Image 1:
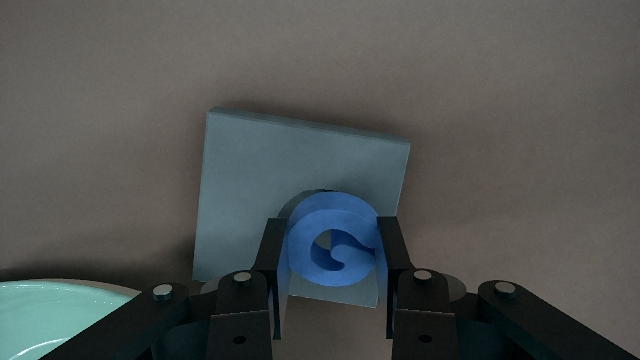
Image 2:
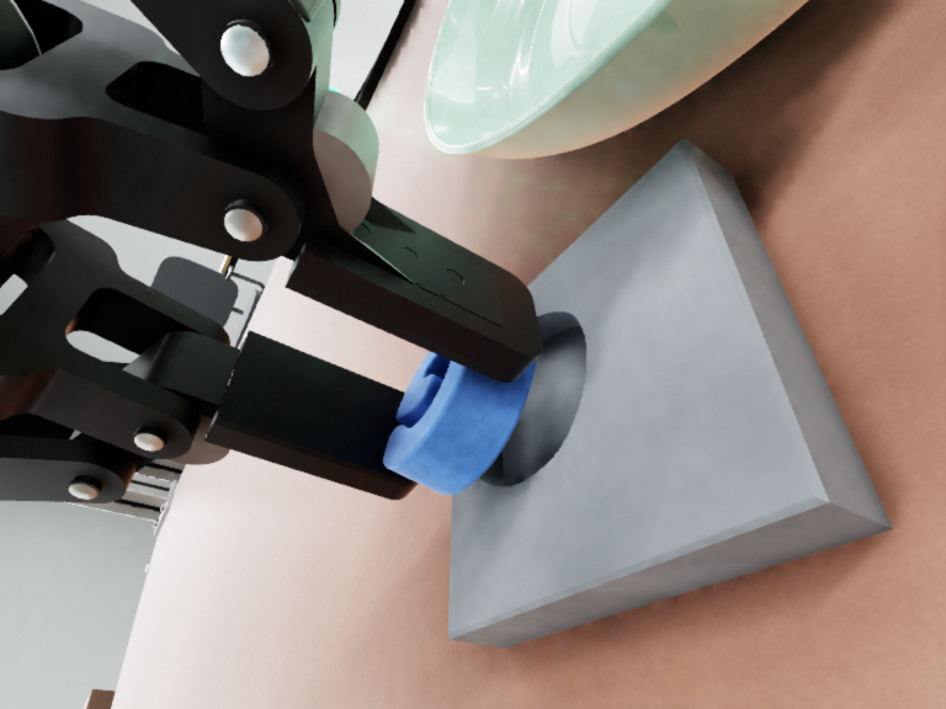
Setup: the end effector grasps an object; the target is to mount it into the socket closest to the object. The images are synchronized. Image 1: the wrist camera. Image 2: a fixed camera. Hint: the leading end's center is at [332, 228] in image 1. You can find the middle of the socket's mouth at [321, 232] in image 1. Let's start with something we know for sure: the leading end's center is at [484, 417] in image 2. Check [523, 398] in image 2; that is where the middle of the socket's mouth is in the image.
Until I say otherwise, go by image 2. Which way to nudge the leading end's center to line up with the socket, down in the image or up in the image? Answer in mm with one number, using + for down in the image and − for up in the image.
-6
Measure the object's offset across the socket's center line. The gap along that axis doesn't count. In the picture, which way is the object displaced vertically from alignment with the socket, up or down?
Down
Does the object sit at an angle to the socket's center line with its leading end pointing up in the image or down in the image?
down
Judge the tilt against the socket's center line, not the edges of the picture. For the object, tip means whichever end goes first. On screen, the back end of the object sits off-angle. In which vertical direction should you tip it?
Down
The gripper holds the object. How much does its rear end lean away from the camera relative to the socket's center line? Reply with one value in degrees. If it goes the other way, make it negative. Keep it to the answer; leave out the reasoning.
9
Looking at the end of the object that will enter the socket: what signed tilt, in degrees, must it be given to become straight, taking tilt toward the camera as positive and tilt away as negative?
-9°
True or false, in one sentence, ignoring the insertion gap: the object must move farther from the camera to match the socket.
True, it must move farther from the camera.
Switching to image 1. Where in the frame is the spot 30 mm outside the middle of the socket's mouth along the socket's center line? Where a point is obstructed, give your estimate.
[319, 270]
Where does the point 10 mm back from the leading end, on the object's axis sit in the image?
[332, 245]
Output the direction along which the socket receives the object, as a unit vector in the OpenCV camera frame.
[0.03, -0.28, 0.96]
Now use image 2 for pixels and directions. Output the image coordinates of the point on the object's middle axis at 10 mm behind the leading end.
[437, 392]
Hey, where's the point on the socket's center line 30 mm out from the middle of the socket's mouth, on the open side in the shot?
[381, 342]
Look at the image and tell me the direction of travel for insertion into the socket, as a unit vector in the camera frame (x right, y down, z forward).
[0.83, 0.35, 0.43]
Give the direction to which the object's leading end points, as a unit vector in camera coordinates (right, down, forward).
[0.84, 0.48, 0.27]
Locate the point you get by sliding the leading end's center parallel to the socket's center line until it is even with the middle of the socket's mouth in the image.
[514, 428]
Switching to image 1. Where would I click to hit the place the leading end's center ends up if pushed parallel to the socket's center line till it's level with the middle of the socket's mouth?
[332, 221]
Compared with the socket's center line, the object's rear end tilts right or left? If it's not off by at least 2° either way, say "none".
none
